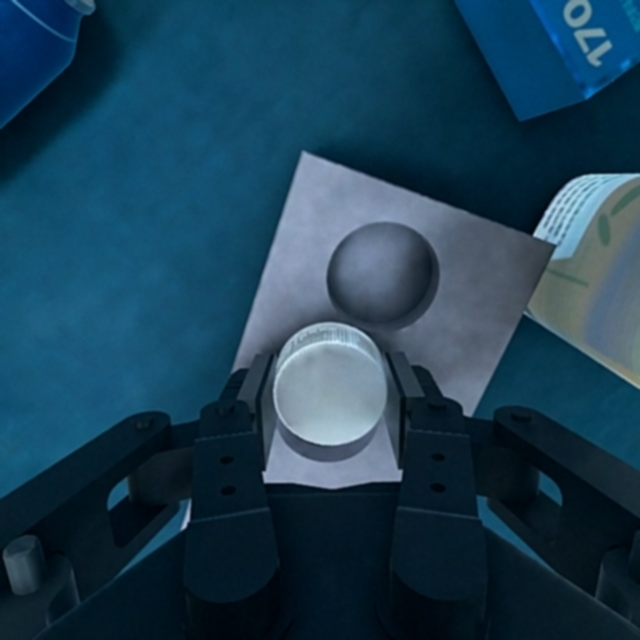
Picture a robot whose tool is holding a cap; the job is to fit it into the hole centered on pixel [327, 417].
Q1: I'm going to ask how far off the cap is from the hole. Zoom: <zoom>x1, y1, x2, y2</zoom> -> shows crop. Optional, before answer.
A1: <zoom>170, 170, 540, 540</zoom>
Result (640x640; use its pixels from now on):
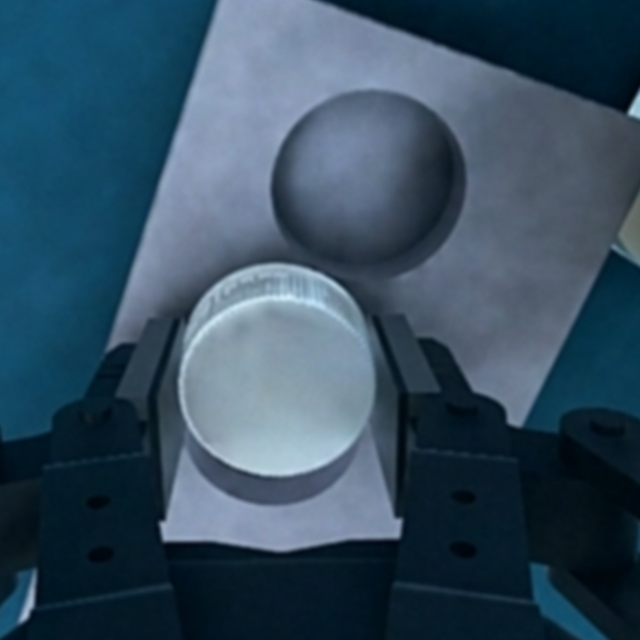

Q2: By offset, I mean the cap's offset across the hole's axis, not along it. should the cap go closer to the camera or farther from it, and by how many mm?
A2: farther from the camera, 19 mm

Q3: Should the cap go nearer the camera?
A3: No

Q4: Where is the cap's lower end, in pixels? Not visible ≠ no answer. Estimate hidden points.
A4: (276,352)

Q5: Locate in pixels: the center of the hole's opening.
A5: (272,428)

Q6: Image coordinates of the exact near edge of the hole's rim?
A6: (270,345)

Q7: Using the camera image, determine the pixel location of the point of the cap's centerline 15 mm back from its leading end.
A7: (276,384)

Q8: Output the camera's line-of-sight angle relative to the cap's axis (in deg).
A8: 23°

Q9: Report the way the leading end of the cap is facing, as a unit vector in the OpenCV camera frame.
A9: [0.02, -0.28, 0.96]

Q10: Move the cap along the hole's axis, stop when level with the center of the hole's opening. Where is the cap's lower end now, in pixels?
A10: (276,342)

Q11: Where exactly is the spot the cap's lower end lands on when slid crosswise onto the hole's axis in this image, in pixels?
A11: (273,440)

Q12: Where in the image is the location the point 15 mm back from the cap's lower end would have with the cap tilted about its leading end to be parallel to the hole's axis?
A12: (278,385)

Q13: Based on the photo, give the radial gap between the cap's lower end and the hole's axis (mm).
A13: 20 mm
